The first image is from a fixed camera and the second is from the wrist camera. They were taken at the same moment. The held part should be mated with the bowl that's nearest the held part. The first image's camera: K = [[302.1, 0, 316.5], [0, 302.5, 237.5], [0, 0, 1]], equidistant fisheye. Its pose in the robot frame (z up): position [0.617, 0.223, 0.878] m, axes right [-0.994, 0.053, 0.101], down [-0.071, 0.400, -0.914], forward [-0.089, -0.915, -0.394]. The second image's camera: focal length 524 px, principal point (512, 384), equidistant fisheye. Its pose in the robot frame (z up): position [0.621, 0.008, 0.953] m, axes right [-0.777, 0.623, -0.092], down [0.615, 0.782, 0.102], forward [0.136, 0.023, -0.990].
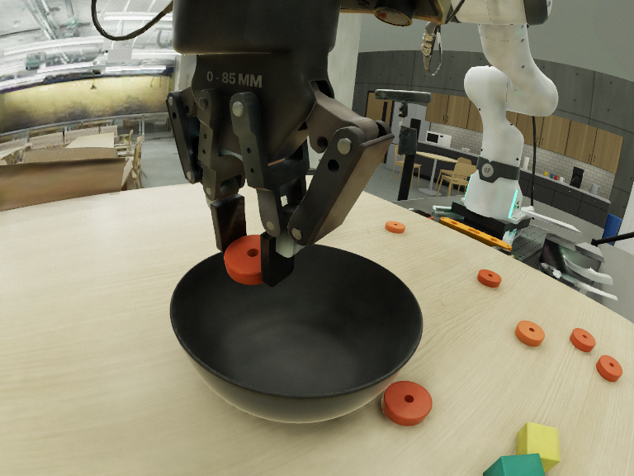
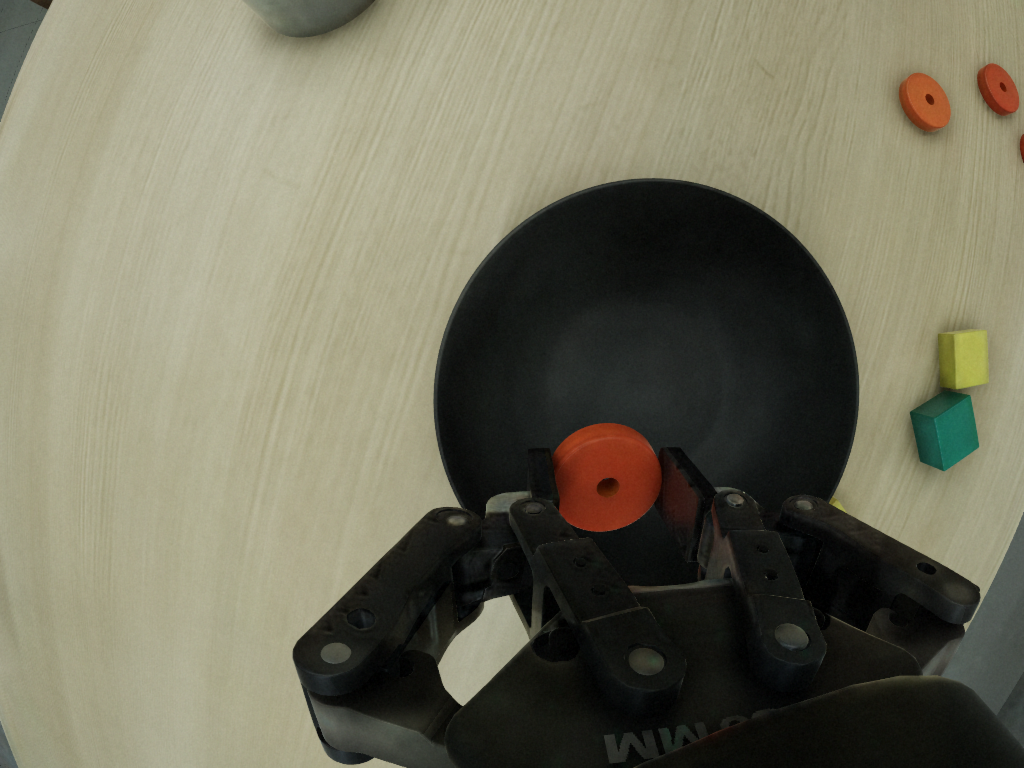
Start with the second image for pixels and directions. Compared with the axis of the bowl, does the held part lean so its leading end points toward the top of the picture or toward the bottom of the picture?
up

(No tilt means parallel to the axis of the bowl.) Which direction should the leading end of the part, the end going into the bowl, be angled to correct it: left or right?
right

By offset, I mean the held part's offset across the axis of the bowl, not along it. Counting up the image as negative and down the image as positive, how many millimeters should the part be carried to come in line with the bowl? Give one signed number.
-18 mm

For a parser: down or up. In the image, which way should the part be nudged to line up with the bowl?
up

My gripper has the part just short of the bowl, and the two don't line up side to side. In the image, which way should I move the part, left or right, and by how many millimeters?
Right, 24 mm

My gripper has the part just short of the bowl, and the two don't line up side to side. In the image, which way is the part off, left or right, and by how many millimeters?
Left, 24 mm
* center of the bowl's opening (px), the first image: (298, 293)
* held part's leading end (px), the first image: (254, 264)
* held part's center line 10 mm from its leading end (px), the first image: (252, 252)
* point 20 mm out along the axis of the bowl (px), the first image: (300, 267)
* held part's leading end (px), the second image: (601, 470)
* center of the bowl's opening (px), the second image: (662, 407)
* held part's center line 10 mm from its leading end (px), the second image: (607, 487)
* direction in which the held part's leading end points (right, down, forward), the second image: [-0.02, -0.38, 0.93]
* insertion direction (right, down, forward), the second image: [0.09, -0.10, 0.99]
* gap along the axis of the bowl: 20 mm
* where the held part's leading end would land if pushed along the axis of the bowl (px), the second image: (597, 456)
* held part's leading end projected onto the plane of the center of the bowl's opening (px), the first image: (254, 290)

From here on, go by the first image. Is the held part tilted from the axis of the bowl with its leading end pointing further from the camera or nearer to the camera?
further
